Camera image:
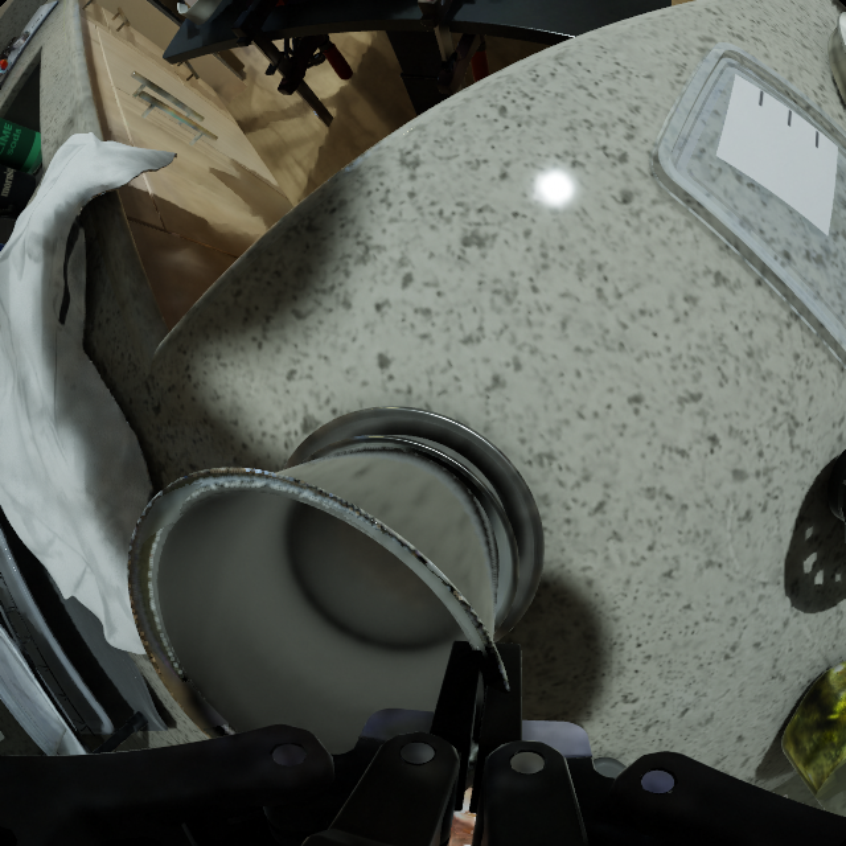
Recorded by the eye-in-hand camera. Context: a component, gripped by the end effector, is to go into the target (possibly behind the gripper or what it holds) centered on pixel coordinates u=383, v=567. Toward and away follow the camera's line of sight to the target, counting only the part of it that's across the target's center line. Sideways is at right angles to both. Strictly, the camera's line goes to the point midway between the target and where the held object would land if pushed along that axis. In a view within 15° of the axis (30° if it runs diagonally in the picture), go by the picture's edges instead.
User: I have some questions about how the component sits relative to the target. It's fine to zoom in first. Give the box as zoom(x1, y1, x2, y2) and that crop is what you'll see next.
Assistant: zoom(170, 356, 660, 846)
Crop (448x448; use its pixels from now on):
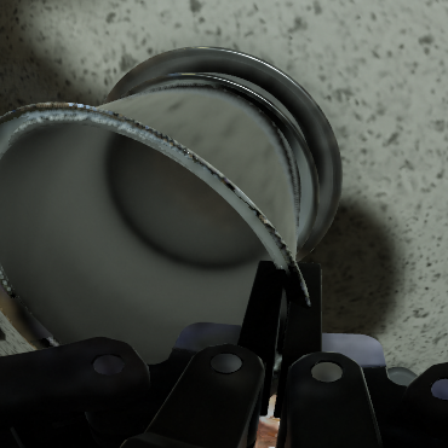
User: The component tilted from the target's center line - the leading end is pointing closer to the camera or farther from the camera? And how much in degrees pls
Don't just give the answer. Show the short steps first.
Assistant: If it were straight, the component would be seen about 30° from end-on
It's seen about 30° from end-on
Its tail end leans 30 - 30 = 0°
So: 0 degrees
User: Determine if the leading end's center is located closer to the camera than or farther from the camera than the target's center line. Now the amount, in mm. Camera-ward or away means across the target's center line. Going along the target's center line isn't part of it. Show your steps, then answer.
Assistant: Leading end at x=196, y=183, target at x=194, y=193
Gap along the axis ≈ 6.3 mm
Pushed straight in, it lands at x=200, y=177
Its miss has a component of 16.4 px closer to the camera
Scale that way ≈ 1.87 px/mm
Offset = 16.4 / 1.87 = 8.8 mm
So: 8.8 mm closer
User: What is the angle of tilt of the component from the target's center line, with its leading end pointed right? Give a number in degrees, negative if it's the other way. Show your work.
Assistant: Leading end at x=196, y=183
50 mm back along its center line: x=147, y=243
If it were straight, that would be at x=150, y=245
The difference has a component of 3.6 px left
At about 3.17 px/mm, that's 3.6 / 3.17 = 1.1 mm
Its tail end leans asin(1.1 / 50) = 1° that way, so its leading end points right
So: 1
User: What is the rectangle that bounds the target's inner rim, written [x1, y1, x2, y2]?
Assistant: [94, 78, 313, 283]
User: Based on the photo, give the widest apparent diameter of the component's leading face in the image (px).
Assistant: 200
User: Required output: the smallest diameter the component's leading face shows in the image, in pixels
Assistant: 172
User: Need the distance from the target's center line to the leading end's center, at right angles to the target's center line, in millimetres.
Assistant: 9.0
